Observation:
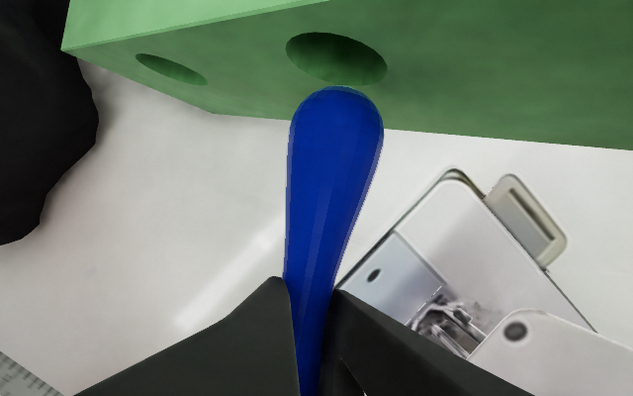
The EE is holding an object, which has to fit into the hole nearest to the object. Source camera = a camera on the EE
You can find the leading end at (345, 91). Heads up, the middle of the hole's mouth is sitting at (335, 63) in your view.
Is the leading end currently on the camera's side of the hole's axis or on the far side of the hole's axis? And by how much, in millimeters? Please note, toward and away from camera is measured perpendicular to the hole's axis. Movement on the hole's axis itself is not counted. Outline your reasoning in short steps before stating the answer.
Leading end at (345, 91), hole at (335, 63)
Gap along the axis ≈ 5.6 mm
Pushed straight in, it lands at (350, 67)
Its miss has a component of 0.2 px towards the camera
Scale that way ≈ 1.99 px/mm
Offset = 0.2 / 1.99 = 0.1 mm
Answer: 0.1 mm to the camera's side
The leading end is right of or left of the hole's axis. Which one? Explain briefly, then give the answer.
Leading end at (345, 91), hole at (335, 63)
Gap along the axis ≈ 5.6 mm
Pushed straight in, it lands at (350, 67)
Its miss has a component of 15.3 px right
Scale that way ≈ 4.38 px/mm
Offset = 15.3 / 4.38 = 3.5 mm
Answer: Right
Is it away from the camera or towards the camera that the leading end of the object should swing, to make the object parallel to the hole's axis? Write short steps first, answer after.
Leading end at (345, 91)
50 mm back along its center line: (301, 309)
If it were straight, that would be at (295, 300)
The difference has a component of 8.9 px towards the camera
At about 1.92 px/mm, that's 8.9 / 1.92 = 4.6 mm
Its tail end leans asin(4.6 / 50) = 5° that way, so its leading end points away from the camera
Answer: Towards
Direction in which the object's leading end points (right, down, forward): [0.20, -0.98, 0.05]
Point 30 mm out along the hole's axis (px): (305, 191)
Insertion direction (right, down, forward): [0.23, -0.97, -0.04]
